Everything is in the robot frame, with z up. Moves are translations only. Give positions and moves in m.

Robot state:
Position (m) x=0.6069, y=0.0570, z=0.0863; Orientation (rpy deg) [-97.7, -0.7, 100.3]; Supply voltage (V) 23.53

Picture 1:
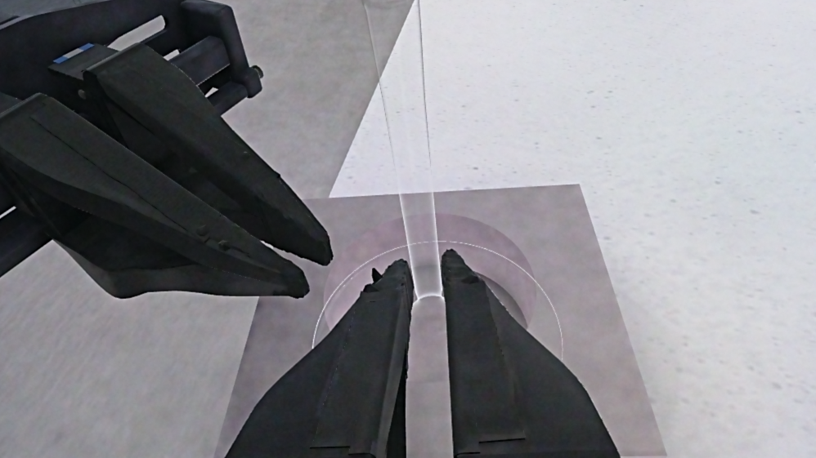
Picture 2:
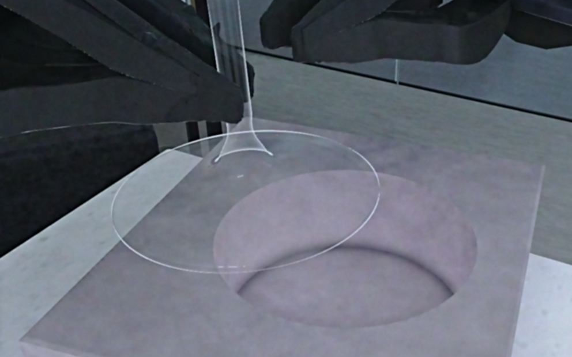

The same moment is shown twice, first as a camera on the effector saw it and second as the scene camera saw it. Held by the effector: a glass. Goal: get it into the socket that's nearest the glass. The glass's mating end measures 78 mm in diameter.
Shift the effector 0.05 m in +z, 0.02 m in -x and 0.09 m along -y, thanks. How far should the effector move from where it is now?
x=-0.0200, y=-0.0900, z=0.0500
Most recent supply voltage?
23.53 V
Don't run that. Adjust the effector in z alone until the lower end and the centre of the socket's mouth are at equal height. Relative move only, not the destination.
x=0.0000, y=0.0000, z=-0.0102
